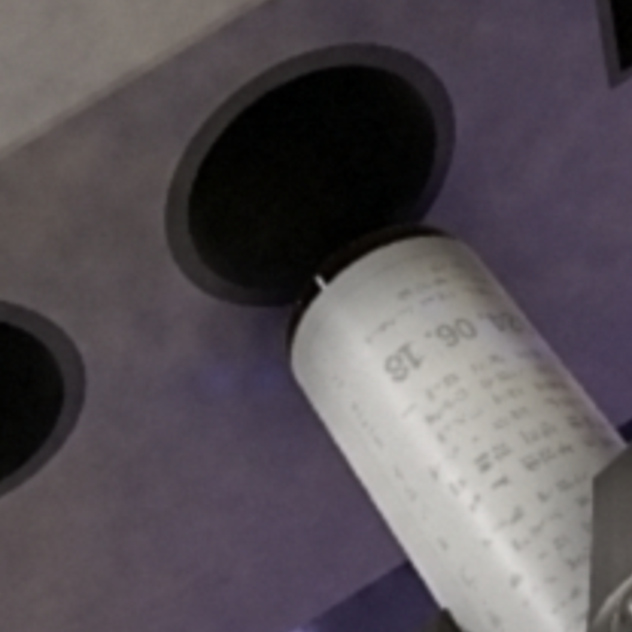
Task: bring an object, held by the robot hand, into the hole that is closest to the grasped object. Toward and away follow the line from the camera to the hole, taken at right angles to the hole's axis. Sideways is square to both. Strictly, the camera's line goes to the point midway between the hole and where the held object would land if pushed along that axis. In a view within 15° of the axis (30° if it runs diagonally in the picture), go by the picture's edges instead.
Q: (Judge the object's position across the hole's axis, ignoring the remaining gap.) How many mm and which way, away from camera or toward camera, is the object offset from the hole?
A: 15.0 mm away from the camera.
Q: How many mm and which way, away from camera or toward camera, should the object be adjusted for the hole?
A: 15.0 mm toward the camera.
